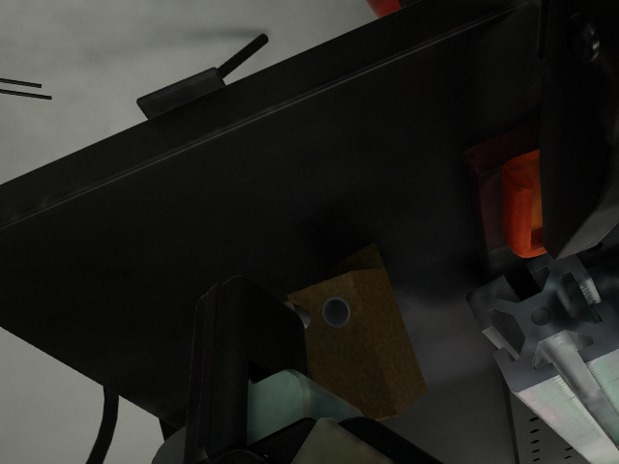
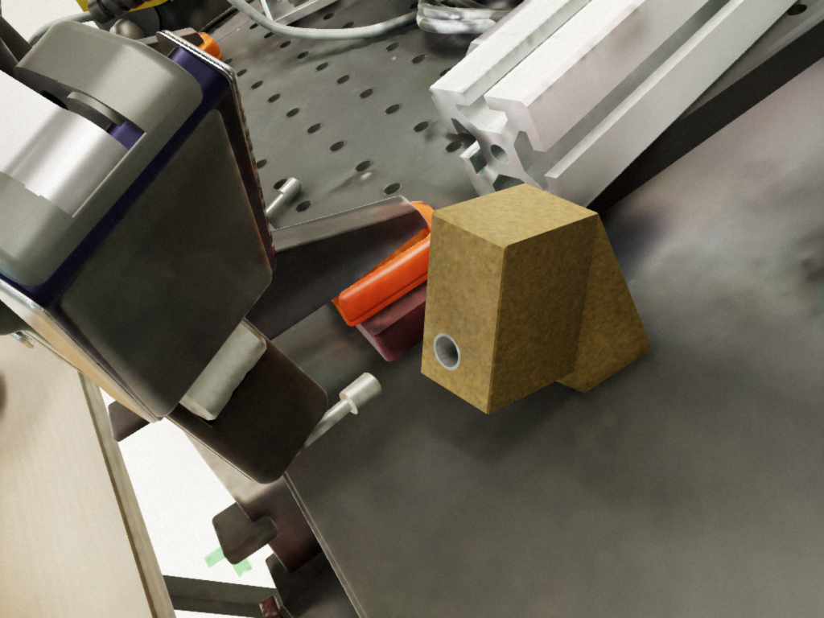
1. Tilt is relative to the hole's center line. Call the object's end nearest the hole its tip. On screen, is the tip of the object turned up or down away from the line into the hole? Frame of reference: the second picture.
up
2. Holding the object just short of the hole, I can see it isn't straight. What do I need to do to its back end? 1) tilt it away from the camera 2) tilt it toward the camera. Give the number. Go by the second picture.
2
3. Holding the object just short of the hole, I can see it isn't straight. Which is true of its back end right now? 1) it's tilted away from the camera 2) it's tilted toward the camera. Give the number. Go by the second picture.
1
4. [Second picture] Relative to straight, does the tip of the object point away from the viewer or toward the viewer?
toward
